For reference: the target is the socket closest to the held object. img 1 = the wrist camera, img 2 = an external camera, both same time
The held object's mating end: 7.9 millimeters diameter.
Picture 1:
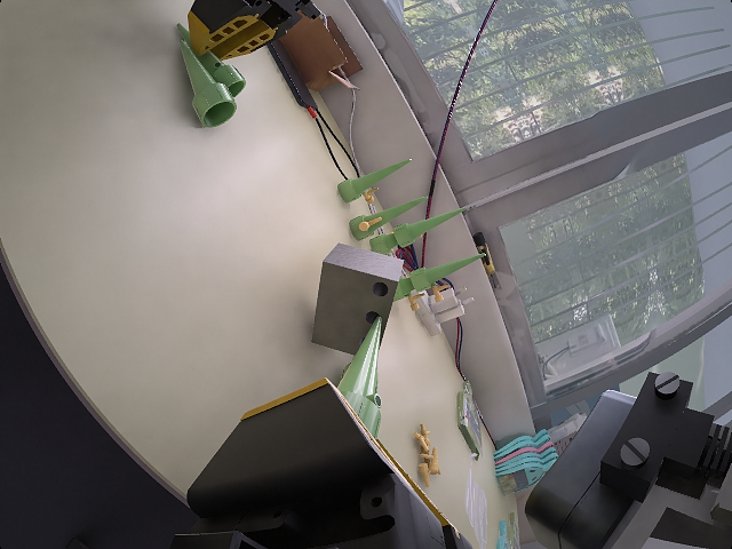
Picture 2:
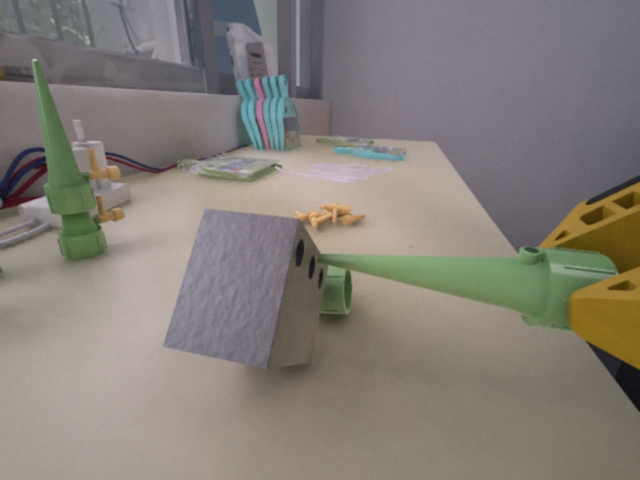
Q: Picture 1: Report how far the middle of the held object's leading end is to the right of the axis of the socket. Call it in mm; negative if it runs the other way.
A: 4.0
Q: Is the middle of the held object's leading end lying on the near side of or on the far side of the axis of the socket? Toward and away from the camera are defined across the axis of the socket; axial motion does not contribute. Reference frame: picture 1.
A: Near side
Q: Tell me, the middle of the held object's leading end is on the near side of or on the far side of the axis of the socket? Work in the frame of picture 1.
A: Near side
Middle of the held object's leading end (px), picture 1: [379, 318]
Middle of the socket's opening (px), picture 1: [372, 317]
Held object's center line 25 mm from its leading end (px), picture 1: [372, 339]
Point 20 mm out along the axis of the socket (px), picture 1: [367, 334]
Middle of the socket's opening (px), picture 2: [311, 267]
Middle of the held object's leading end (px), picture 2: [315, 257]
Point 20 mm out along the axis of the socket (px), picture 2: [357, 274]
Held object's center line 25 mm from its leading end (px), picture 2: [374, 265]
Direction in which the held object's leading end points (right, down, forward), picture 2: [-0.97, -0.12, 0.22]
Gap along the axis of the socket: 1.4 mm
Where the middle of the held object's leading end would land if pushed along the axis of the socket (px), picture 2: [312, 257]
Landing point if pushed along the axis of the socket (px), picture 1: [379, 317]
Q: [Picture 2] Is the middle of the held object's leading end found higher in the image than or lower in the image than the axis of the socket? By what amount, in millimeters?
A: 4.4 mm higher
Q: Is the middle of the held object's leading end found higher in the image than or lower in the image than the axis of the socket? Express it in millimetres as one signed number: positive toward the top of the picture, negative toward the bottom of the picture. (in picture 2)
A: 4.4
